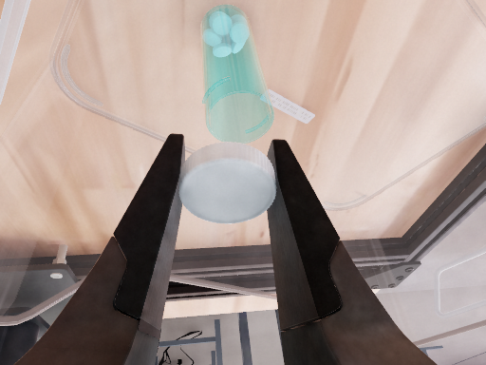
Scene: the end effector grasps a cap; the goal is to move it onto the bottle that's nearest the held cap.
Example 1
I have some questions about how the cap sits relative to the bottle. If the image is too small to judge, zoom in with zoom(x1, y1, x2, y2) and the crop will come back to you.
zoom(140, 50, 330, 240)
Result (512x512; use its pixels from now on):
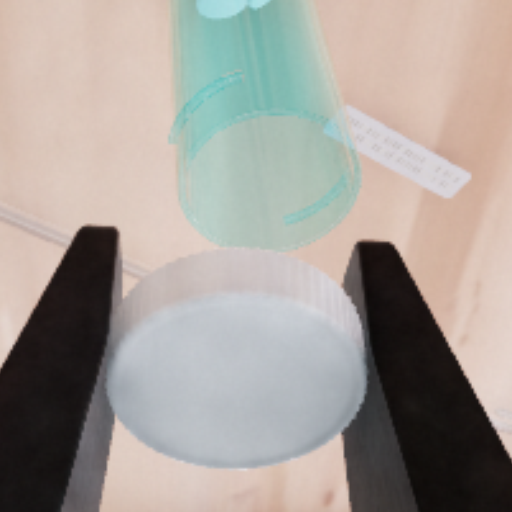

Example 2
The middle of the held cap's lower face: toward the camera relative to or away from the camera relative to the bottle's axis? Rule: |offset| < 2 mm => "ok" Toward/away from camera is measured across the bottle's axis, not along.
ok

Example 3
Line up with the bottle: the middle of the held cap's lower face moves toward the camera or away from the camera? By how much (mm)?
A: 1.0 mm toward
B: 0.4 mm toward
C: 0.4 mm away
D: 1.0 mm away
D

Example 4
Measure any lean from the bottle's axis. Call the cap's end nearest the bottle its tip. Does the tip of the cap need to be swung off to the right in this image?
No.

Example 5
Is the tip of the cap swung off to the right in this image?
Yes.

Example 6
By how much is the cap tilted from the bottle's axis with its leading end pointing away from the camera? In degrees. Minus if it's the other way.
5

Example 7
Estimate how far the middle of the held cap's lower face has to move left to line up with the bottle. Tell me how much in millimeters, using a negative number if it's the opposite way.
-6.2

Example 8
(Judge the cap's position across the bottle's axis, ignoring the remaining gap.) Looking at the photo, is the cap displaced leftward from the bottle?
Yes

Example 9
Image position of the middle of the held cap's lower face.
[236, 344]

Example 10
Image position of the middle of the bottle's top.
[270, 187]

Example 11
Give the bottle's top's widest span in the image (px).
187 px

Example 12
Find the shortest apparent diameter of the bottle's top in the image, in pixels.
145 px

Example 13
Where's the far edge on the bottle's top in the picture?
[277, 254]

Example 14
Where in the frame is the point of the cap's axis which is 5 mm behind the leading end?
[237, 379]

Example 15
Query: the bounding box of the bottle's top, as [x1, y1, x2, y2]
[177, 108, 362, 255]

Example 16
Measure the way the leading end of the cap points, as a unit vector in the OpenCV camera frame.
[-0.05, -0.72, 0.69]

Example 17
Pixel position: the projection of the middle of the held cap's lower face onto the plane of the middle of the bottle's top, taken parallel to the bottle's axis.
[219, 188]
